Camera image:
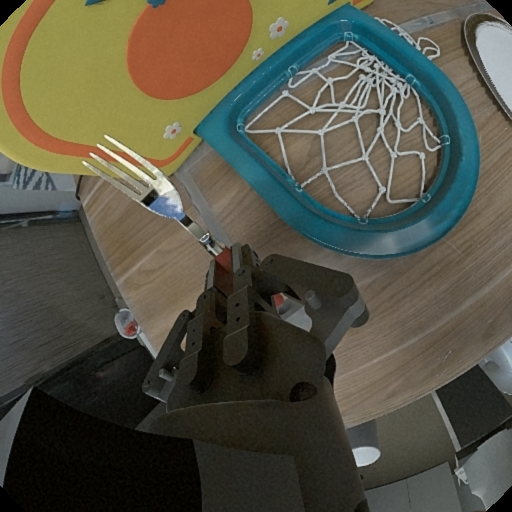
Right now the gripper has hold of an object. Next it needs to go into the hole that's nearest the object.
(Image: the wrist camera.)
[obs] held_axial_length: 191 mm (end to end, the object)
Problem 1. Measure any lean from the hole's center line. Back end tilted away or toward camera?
toward
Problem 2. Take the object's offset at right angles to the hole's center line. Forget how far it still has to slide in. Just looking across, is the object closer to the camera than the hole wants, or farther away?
closer
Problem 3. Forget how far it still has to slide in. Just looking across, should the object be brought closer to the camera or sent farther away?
farther away
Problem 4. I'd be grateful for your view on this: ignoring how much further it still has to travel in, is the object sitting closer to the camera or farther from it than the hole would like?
closer
